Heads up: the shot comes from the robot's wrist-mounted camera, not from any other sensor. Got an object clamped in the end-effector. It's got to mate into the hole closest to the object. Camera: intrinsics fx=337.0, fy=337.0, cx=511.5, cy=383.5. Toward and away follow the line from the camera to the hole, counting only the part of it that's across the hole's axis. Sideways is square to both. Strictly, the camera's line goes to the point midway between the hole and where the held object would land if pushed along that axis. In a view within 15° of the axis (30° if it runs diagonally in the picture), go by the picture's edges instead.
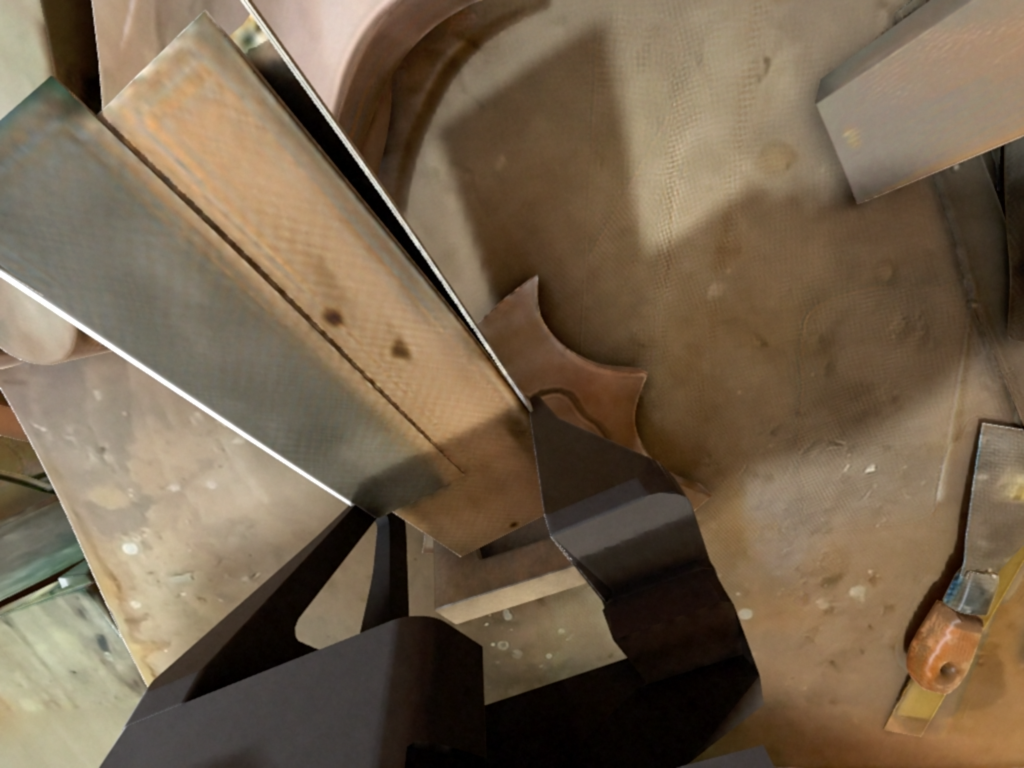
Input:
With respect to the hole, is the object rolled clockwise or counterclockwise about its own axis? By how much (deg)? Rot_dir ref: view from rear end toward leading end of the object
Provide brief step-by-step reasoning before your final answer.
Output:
Across its leading end, its midline runs from [455, 541] to [581, 477]
Matched to the hole, that would run from [455, 539] to [581, 478]
So it's rolled about 1° counterclockwise
So: counterclockwise, 1°
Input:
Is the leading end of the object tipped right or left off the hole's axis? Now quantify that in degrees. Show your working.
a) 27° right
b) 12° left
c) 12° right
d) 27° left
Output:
Leading end at [516, 510]
50 mm back along its center line: [448, 445]
If it were straight, that would be at [480, 443]
The difference has a component of 30.7 px left
At about 2.91 px/mm, that's 30.7 / 2.91 = 10.5 mm
Its rear end leans asin(10.5 / 50) = 12° that way, so its leading end points right
So: c
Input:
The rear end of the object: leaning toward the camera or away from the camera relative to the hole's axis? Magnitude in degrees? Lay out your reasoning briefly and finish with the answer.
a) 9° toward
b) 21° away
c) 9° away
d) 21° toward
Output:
Leading end at [516, 510]
50 mm back along its center line: [448, 445]
If it were straight, that would be at [480, 443]
The difference has a component of 17.0 px away from the camera
At about 2.12 px/mm, that's 17.0 / 2.12 = 8.0 mm
Its rear end leans asin(8.0 / 50) = 9° that way, so its leading end points toward the camera
So: c
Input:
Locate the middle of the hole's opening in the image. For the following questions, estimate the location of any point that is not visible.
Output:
[535, 520]
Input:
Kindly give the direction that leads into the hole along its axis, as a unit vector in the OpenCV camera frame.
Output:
[0.25, 0.70, 0.66]
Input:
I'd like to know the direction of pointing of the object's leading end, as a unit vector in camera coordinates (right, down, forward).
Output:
[0.49, 0.67, 0.55]
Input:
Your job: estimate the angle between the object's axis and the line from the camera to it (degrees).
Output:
41°
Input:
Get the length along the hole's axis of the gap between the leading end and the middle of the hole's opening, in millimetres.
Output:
19.4 mm
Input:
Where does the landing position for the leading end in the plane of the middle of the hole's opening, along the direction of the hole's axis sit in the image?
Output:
[526, 528]
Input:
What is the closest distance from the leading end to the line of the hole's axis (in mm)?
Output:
6.1 mm
